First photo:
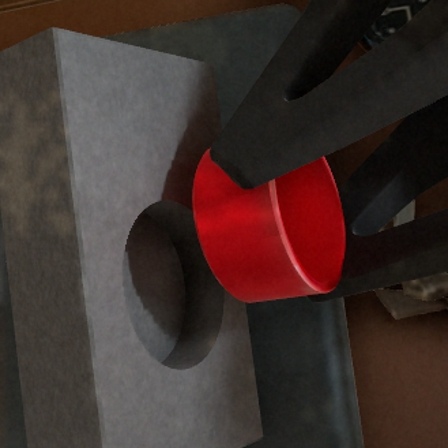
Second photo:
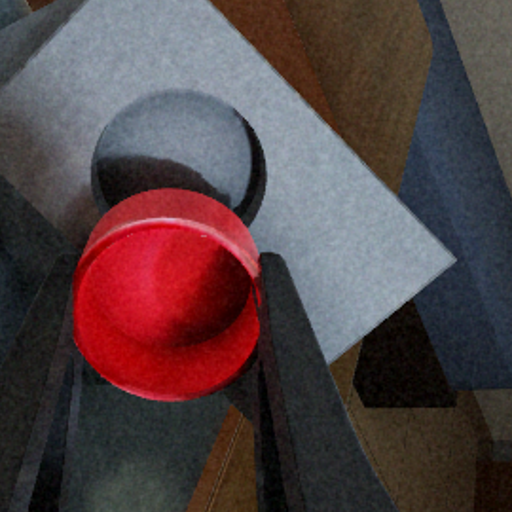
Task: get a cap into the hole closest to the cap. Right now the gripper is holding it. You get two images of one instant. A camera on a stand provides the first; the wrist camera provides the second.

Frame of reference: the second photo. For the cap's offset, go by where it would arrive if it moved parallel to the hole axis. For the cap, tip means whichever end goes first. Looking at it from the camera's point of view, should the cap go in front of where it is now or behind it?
front
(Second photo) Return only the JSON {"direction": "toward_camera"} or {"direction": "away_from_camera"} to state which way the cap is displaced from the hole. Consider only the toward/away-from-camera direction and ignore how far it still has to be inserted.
{"direction": "away_from_camera"}
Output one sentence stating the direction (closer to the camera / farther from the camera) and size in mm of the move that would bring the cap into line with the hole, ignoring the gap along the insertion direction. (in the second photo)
Move it 15 mm closer to the camera.
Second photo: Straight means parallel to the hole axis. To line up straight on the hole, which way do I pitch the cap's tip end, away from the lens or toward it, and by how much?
Away from the lens, 5.7°
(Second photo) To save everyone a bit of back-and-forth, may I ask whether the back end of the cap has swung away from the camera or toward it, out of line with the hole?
Away
